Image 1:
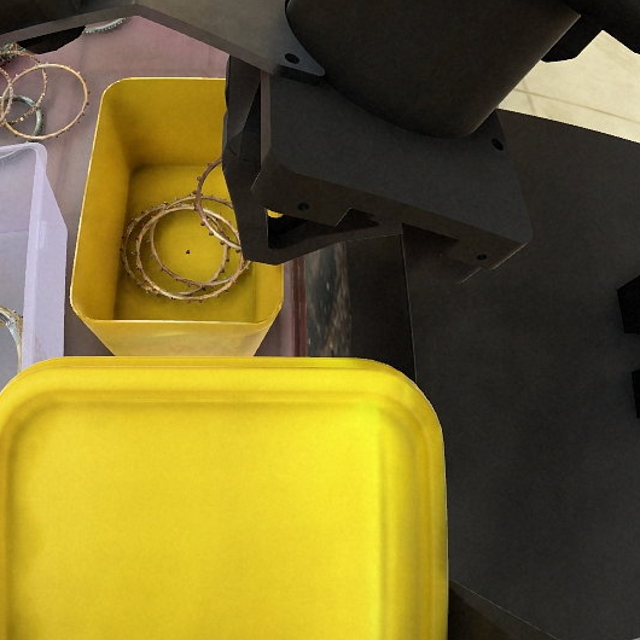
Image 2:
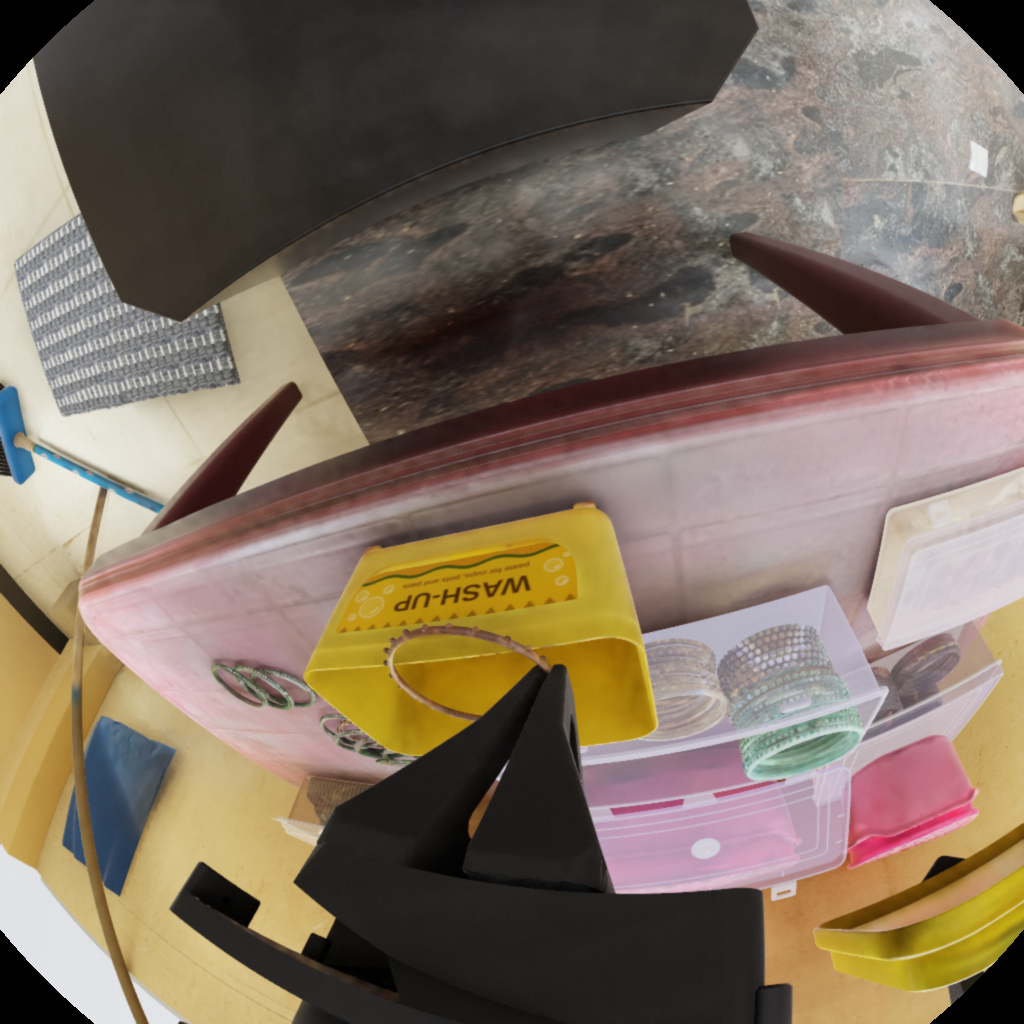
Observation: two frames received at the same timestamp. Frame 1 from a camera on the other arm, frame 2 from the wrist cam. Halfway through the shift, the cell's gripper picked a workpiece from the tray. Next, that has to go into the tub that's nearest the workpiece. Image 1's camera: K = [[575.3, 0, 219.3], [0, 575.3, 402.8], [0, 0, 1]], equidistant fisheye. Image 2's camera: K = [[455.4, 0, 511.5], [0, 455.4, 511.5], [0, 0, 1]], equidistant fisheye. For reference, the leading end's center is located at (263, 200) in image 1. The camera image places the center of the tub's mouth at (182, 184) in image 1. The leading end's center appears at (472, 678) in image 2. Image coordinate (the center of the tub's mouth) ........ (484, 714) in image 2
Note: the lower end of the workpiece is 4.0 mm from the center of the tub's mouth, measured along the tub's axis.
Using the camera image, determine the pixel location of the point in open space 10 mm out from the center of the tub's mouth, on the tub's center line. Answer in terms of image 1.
(182, 171)
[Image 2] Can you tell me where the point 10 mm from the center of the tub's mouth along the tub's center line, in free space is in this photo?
(482, 738)
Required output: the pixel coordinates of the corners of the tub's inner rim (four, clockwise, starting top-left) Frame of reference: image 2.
(294, 670), (638, 628), (656, 734), (396, 755)
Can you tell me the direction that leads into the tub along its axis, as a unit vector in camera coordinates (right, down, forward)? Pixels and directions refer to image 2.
[0.05, -0.62, 0.78]
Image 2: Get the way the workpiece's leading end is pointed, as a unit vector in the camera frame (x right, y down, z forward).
[0.15, -0.61, 0.78]
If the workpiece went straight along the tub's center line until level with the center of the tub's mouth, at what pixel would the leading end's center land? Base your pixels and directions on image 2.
(473, 667)
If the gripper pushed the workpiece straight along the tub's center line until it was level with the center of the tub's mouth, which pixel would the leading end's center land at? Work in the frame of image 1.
(262, 205)
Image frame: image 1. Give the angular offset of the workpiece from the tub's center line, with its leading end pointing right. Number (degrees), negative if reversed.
-2.3
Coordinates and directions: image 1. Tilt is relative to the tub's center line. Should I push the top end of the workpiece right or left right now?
Left
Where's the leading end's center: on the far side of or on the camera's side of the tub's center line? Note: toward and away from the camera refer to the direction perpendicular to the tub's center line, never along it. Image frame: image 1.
Camera's side
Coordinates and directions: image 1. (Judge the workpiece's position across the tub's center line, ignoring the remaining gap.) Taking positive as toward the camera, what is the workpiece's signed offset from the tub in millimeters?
+8.5 mm
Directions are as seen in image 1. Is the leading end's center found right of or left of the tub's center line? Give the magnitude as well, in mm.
Right, 33.6 mm
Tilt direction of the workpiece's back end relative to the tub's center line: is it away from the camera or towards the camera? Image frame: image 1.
Away
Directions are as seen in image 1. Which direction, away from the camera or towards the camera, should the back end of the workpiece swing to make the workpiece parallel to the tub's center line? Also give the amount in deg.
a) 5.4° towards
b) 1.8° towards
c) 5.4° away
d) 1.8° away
a
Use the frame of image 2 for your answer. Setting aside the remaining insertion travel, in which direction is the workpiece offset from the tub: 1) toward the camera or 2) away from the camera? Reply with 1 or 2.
1
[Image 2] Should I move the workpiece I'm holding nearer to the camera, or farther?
I should move it farther.
